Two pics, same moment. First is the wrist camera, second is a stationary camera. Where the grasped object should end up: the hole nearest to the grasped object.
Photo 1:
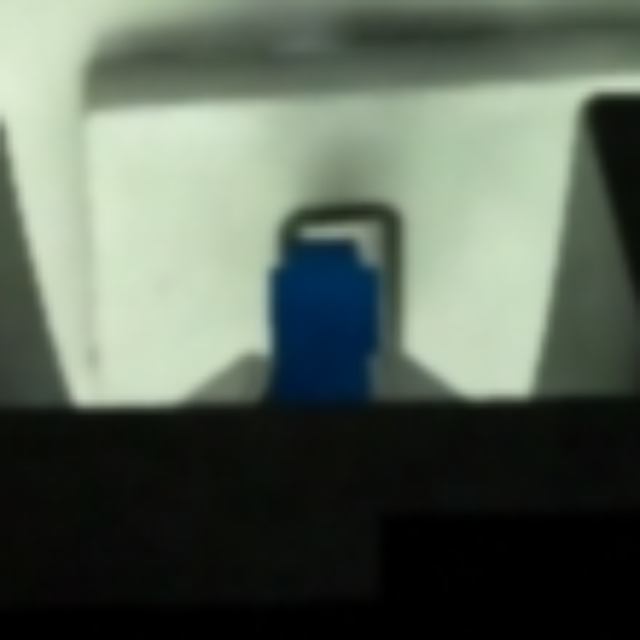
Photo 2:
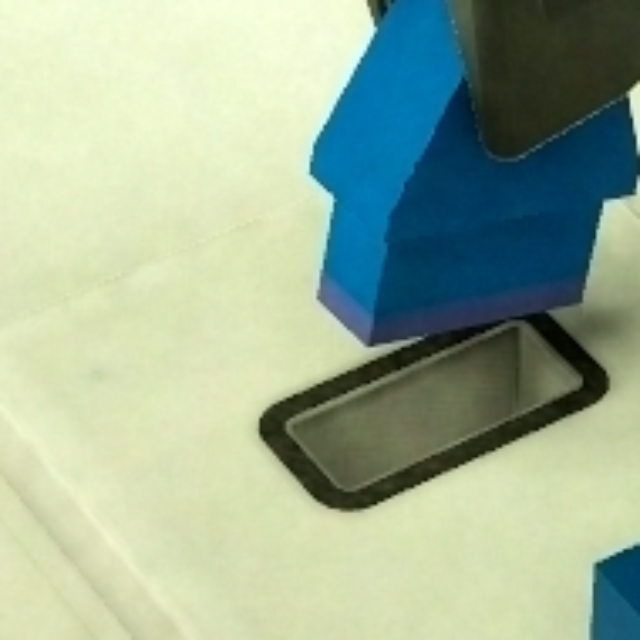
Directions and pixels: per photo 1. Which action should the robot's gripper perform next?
Swing the grasped object's back end 2.8° to the right and 13.9° further from the camera, pivoting on its leading end. Move the grasped object 2.1 mm to the right and 3.1 mm further from the camera. Then slide it straight in.

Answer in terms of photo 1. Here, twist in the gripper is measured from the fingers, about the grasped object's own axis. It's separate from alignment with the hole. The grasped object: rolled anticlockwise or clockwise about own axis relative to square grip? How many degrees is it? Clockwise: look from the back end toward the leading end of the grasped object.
Clockwise, 0.2°

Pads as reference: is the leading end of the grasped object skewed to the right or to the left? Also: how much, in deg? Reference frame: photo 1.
Left, 1.0°

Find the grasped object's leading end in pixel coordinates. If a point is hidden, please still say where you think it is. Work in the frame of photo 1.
(323, 330)

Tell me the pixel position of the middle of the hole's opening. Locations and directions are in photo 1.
(341, 308)

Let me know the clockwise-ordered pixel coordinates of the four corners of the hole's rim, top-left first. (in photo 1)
(302, 229), (379, 223), (379, 385), (304, 391)

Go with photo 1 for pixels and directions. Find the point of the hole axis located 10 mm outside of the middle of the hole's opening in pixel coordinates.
(353, 377)

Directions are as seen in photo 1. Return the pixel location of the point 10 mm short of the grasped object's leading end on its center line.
(325, 380)

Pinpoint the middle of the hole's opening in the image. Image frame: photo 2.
(435, 403)

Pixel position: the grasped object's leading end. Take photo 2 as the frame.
(450, 301)

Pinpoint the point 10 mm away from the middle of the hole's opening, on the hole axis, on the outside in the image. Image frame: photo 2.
(437, 297)

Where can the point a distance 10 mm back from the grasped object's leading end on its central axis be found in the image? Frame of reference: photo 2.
(474, 177)

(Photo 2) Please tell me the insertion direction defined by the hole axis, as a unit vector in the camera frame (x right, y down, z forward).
[-0.04, 0.77, 0.64]

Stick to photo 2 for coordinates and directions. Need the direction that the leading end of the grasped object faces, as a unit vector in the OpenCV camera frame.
[-0.18, 0.87, 0.46]

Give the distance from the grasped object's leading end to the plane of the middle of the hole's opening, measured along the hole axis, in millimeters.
6.4 mm

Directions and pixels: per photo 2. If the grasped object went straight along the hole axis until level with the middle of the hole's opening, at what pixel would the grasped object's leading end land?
(449, 368)

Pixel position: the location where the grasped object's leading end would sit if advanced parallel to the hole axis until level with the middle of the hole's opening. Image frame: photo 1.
(316, 287)

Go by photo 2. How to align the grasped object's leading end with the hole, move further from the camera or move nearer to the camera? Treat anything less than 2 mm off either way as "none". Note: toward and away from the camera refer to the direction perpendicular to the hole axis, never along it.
Nearer

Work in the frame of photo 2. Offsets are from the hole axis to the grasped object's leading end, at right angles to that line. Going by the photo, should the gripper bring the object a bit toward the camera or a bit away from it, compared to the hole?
A bit toward the camera, 3.6 mm.
